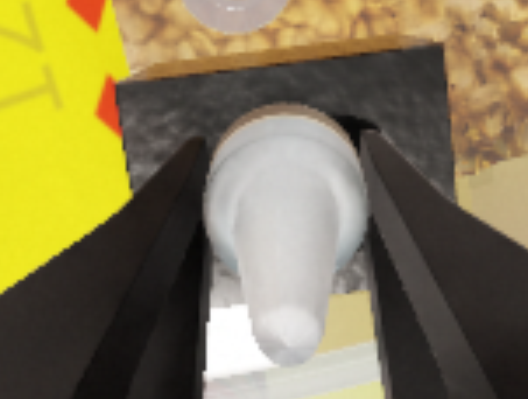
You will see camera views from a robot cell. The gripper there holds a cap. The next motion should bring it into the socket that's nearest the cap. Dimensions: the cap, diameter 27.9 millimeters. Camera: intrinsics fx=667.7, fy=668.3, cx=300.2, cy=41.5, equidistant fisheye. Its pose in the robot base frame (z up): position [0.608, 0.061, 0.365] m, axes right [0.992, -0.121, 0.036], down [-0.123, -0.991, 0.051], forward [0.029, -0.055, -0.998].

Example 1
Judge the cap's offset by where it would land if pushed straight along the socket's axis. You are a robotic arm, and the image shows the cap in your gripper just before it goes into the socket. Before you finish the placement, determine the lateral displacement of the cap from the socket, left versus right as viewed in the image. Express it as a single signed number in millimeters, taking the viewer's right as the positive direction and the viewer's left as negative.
-9.5 mm

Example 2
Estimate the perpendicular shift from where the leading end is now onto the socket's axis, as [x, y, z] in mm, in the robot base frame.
[9.0, -4.6, 0.0]

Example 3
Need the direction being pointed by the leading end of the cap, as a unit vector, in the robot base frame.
[0.01, 0.07, -1.00]

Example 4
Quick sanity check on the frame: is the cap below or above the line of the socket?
Above

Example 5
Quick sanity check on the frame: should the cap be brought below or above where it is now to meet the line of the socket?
Below

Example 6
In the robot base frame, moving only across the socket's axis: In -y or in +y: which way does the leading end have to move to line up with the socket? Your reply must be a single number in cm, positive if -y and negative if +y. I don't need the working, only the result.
0.46

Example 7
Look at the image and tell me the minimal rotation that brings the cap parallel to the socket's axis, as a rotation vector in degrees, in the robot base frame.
[-4, 1, 0]

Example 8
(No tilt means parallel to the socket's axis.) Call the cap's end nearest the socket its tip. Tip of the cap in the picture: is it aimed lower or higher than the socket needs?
higher

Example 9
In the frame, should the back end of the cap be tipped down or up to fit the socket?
up

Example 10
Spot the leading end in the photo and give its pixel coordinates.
(285, 174)

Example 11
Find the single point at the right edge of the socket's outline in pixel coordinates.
(407, 185)

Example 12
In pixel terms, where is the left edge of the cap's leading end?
(210, 174)

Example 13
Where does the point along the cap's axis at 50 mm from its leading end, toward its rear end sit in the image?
(289, 307)

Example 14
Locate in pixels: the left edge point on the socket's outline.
(258, 188)

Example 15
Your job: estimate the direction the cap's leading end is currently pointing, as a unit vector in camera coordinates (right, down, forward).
[-0.03, -0.12, 0.99]

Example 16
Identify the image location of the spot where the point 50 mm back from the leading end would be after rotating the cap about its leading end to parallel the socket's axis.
(290, 280)

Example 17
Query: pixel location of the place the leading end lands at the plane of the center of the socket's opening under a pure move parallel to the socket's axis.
(284, 170)
